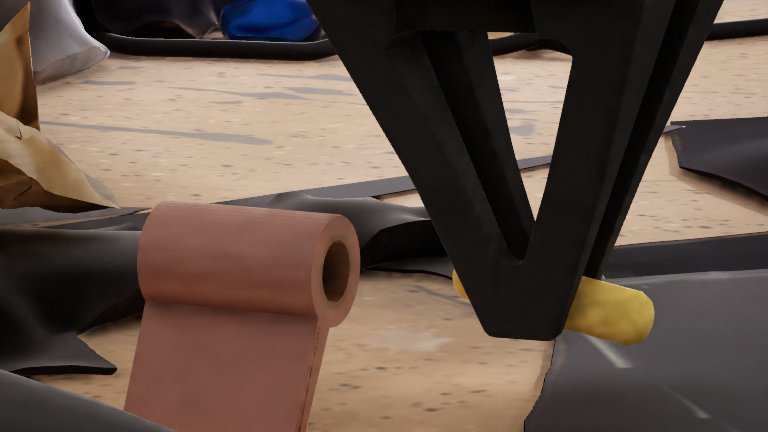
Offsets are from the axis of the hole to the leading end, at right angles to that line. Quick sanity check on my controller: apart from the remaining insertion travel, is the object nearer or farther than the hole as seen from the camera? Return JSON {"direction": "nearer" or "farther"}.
{"direction": "farther"}
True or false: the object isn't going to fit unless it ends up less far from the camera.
True
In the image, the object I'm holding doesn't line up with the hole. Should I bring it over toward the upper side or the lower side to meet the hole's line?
lower
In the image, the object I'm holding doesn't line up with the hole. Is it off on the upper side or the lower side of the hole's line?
upper
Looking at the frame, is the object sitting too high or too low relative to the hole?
Too high
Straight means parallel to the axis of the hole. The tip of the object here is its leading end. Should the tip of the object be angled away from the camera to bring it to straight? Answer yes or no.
yes
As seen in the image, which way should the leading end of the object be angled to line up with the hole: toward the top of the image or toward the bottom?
bottom
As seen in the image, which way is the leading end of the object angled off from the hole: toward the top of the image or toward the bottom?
top
